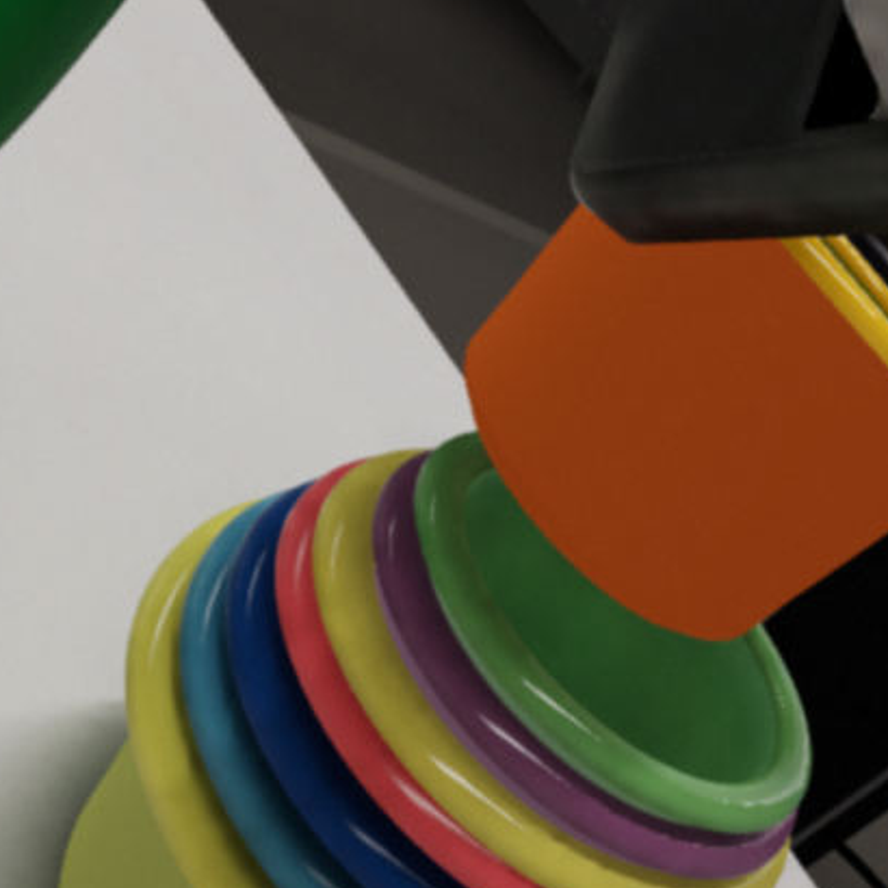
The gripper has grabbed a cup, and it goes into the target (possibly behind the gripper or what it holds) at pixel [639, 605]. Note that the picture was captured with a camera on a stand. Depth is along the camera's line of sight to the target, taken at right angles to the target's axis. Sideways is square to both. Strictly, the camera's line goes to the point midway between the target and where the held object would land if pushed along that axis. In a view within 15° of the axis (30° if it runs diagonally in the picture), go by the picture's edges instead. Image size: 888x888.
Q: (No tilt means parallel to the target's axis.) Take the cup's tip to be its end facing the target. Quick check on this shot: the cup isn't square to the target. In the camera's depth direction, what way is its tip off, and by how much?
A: Toward the camera, 2°

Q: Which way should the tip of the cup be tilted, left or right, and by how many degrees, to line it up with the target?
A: Right, 4 degrees

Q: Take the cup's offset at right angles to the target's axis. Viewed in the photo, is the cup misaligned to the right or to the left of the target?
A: Left

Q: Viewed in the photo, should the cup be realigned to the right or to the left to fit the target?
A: Right

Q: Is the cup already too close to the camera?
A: No

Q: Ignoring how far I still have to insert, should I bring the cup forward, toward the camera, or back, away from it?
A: I should bring it forward.
